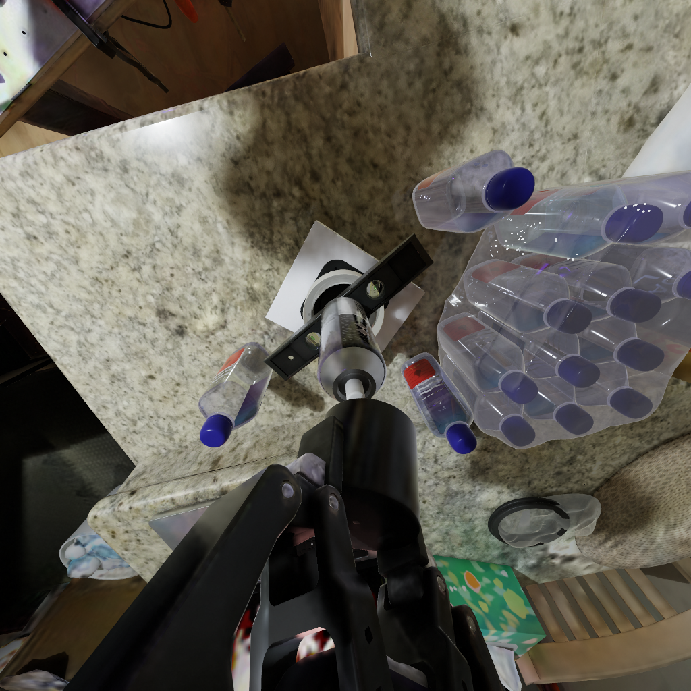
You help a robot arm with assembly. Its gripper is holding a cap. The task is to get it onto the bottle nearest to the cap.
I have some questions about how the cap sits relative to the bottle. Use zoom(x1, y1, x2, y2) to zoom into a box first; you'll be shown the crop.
zoom(260, 360, 430, 530)
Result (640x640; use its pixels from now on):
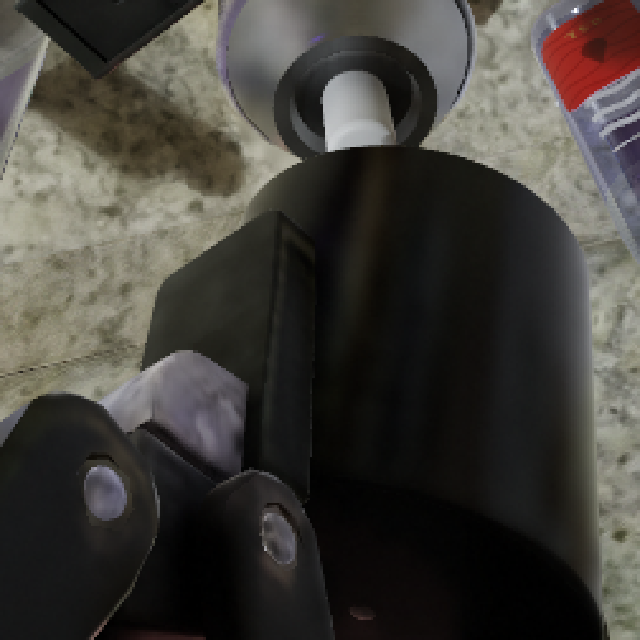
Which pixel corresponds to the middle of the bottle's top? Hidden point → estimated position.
(362, 152)
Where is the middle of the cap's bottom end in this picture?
(407, 274)
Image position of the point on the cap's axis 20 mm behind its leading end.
(391, 397)
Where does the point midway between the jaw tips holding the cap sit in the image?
(377, 361)
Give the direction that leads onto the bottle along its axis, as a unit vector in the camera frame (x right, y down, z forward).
[-0.06, -0.42, 0.91]
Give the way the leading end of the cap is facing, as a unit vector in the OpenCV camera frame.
[0.17, -0.54, 0.82]
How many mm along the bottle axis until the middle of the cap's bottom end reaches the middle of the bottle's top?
27.8 mm
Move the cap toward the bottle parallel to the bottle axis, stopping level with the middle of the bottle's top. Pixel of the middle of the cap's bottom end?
(386, 160)
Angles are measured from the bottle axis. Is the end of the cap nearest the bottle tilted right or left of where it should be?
right
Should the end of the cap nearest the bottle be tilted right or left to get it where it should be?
left
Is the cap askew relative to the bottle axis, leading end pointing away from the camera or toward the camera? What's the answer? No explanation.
Toward
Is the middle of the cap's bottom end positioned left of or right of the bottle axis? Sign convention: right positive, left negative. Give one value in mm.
3.8
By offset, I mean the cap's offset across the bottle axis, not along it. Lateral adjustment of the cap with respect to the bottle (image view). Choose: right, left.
Left
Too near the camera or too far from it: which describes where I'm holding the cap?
Too far from it.
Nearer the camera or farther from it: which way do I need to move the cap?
Nearer the camera.
